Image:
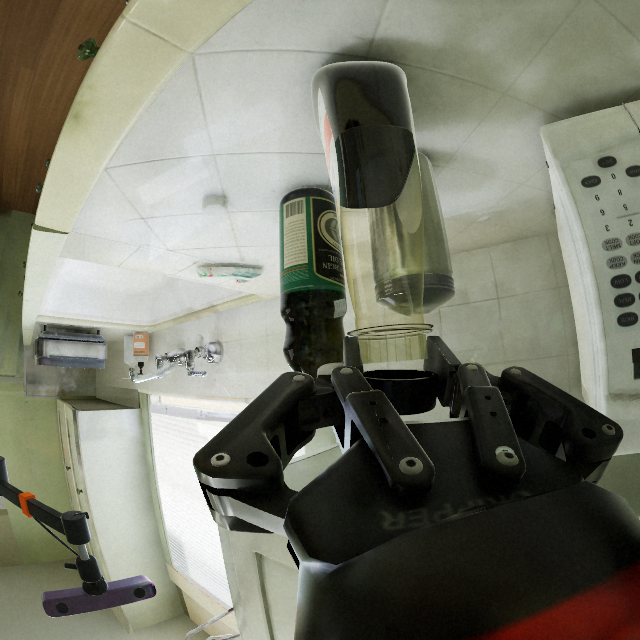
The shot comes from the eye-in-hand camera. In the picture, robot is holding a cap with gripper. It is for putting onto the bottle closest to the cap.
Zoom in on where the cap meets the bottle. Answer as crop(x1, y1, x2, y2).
crop(330, 310, 480, 460)
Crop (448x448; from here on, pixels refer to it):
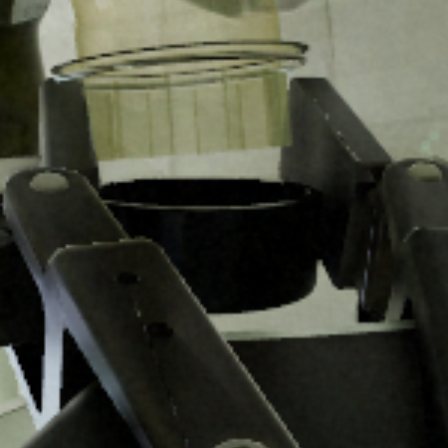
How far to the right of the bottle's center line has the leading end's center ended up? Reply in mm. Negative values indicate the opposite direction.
1.6
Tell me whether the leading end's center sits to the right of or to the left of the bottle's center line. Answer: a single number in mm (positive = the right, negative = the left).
1.6
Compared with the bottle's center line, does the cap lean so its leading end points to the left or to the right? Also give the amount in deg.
right, 5°
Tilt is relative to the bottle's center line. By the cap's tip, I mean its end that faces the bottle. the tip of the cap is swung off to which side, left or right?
right
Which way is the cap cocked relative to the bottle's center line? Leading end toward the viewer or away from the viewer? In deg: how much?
toward, 6°
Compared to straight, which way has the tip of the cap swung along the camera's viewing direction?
Toward the camera
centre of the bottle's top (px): (187,155)
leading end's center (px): (199,190)
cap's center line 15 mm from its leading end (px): (196,280)
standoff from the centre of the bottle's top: 5.9 mm
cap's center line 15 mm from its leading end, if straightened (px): (204,281)
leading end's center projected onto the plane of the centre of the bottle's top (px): (196,154)
